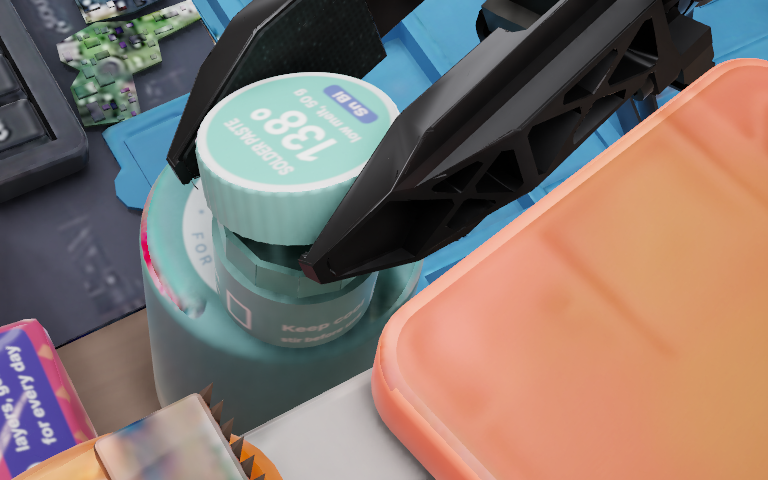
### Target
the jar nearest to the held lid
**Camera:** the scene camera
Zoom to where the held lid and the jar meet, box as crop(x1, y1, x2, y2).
crop(150, 90, 450, 390)
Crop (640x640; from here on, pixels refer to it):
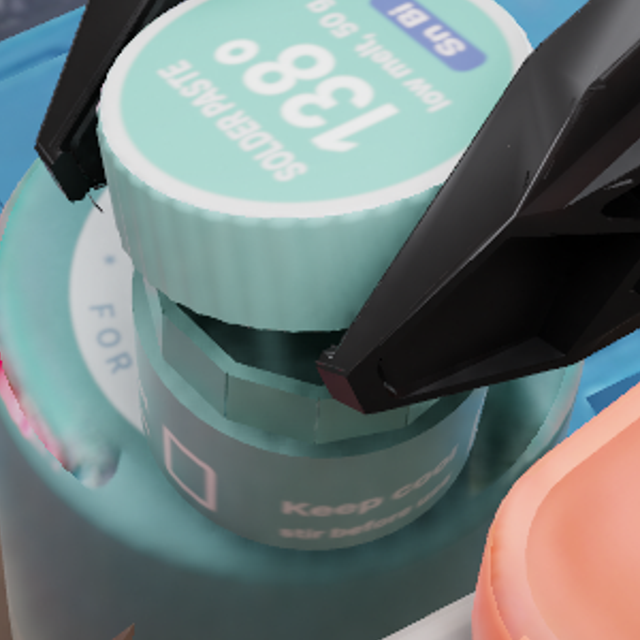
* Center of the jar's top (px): (324, 241)
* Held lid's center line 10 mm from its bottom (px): (319, 101)
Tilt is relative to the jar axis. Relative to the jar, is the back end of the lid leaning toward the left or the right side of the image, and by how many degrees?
Toward the left side, 10.5 degrees
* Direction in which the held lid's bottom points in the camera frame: [0.07, 0.76, 0.65]
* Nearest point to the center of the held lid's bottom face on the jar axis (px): (328, 191)
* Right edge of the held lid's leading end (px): (549, 182)
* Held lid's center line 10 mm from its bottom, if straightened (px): (338, 131)
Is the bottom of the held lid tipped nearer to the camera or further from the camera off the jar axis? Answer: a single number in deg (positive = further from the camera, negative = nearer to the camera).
-19.7
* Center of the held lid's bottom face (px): (332, 193)
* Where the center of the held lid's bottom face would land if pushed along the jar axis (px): (327, 243)
